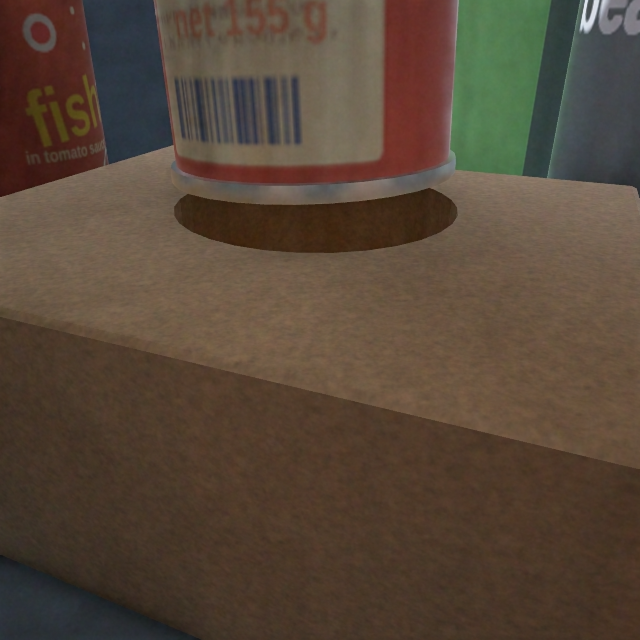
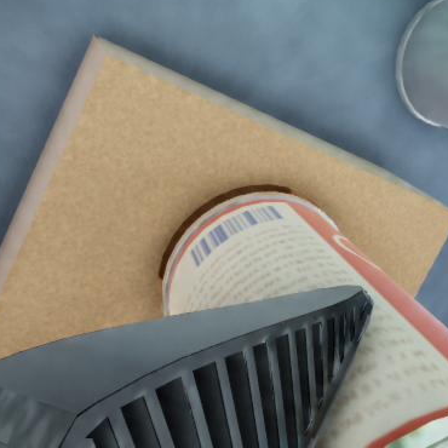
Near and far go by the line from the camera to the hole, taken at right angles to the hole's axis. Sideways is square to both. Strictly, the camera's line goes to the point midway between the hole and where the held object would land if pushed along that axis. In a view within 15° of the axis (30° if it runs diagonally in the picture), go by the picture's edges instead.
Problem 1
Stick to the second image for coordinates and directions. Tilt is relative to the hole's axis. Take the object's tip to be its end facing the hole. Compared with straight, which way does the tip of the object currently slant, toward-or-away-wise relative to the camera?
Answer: Away from the camera
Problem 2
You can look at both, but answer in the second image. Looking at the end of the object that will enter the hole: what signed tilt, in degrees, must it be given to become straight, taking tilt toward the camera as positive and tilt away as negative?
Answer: 3°
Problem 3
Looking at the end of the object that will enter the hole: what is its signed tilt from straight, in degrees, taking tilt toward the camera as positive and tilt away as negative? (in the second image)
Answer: -3°
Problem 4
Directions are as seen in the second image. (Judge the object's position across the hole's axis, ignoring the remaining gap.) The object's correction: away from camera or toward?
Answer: Away from the camera.
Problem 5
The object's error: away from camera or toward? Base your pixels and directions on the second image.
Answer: Toward the camera.
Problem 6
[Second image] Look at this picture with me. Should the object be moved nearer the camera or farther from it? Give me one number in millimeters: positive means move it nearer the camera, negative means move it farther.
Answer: -0.7 mm
